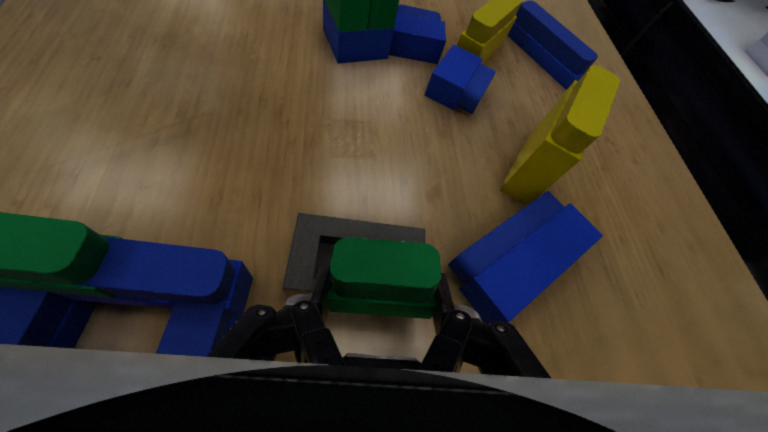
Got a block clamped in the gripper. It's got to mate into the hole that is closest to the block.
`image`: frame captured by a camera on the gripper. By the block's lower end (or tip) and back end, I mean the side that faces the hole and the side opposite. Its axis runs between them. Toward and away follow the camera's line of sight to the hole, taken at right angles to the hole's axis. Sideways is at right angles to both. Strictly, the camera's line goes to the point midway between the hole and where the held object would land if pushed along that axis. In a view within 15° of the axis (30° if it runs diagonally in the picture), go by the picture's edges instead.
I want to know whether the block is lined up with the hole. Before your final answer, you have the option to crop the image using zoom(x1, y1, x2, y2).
zoom(280, 210, 500, 430)
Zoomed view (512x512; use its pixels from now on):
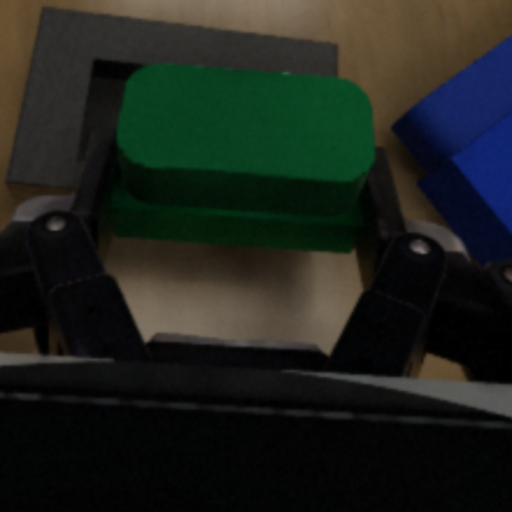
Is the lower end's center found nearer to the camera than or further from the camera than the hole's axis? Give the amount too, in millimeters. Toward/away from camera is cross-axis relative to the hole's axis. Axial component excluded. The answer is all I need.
Nearer, 16 mm
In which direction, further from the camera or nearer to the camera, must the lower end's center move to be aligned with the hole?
Further
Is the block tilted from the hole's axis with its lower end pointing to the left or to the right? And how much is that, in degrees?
Right, 9 deg
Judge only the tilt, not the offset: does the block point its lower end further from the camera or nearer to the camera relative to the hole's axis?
Nearer
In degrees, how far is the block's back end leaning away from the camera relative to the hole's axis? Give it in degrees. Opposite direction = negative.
+7
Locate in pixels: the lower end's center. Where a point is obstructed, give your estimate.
(236,190)
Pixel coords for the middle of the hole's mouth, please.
(194,121)
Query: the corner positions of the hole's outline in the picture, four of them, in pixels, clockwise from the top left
(93,58), (301,83), (299,186), (75,163)
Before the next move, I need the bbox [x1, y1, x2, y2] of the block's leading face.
[113, 131, 352, 254]
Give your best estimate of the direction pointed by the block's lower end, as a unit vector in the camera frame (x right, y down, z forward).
[-0.07, 0.61, 0.79]
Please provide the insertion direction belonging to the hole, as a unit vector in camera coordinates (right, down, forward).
[-0.17, 0.46, 0.87]
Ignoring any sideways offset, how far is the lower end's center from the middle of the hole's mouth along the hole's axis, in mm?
8 mm
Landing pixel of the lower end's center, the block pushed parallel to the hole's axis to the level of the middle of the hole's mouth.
(231,197)
